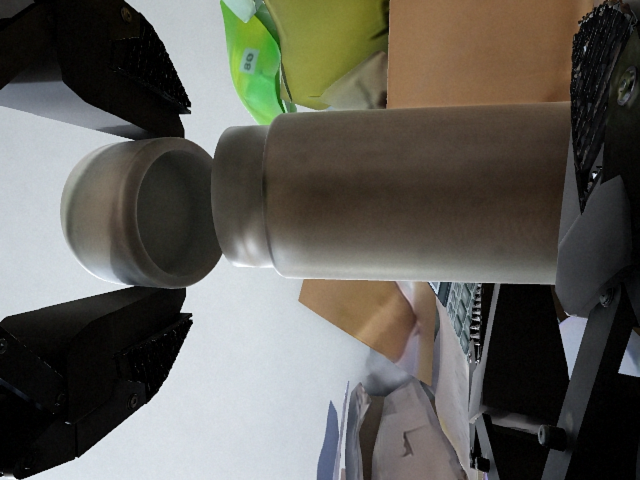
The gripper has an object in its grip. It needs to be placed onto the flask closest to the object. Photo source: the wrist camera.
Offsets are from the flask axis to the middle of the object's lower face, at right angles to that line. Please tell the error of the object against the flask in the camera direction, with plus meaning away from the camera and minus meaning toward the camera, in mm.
+4.1 mm

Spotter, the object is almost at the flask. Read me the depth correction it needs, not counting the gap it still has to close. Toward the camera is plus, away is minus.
+4.1 mm

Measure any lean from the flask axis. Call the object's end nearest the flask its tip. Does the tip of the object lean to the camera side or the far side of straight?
It leans to the camera side, by 14°.

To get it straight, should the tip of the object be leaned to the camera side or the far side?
Lean it 14° to the far side.

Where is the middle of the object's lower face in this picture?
x=188, y=213

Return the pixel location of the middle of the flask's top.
x=238, y=197

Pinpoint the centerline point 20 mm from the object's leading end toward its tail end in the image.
x=151, y=213

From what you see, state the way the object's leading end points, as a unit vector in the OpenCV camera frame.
[0.92, 0.03, -0.38]

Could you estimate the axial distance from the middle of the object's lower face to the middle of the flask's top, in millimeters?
23.3

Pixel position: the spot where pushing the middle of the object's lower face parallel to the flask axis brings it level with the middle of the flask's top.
x=242, y=213

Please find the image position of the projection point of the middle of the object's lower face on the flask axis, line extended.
x=183, y=198
